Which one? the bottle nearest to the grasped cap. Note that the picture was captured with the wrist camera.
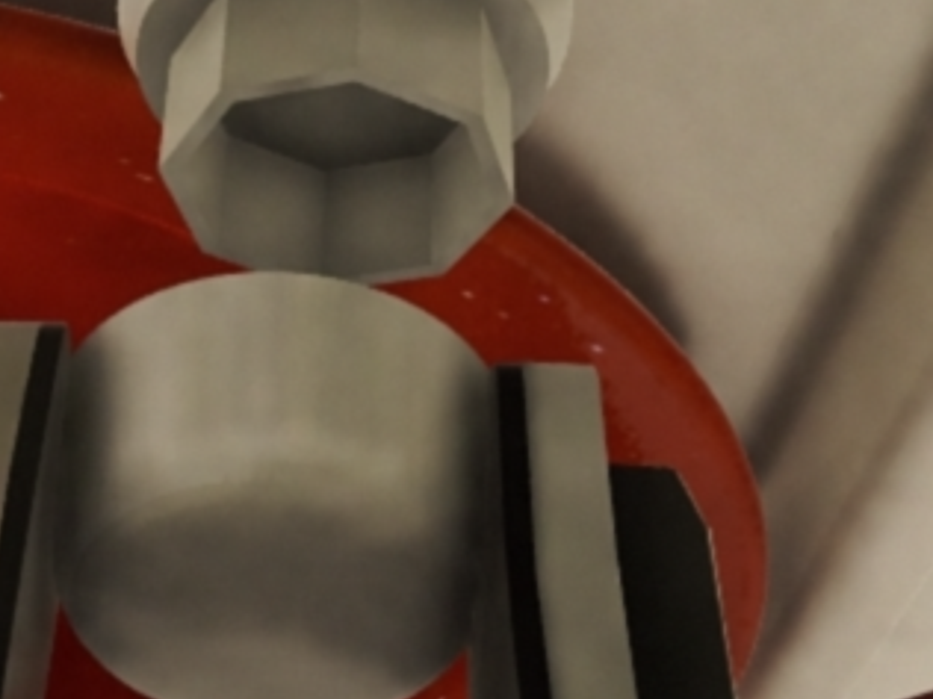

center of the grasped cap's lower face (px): [279, 435]
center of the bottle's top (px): [337, 187]
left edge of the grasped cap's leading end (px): [52, 424]
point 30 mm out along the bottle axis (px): [323, 546]
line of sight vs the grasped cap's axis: 49°
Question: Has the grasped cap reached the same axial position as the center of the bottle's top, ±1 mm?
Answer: no
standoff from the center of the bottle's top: 17.8 mm
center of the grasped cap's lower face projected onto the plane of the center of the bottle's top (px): [290, 237]
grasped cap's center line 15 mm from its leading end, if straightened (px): [268, 629]
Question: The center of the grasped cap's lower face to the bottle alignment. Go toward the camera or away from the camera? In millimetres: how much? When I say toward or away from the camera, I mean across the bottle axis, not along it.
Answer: toward, 6.3 mm
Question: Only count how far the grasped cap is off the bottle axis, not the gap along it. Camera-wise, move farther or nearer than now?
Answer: Nearer
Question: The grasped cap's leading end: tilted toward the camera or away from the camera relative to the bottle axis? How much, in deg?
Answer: away, 9°
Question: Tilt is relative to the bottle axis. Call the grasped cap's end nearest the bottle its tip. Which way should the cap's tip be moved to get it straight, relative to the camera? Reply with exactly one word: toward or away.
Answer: toward
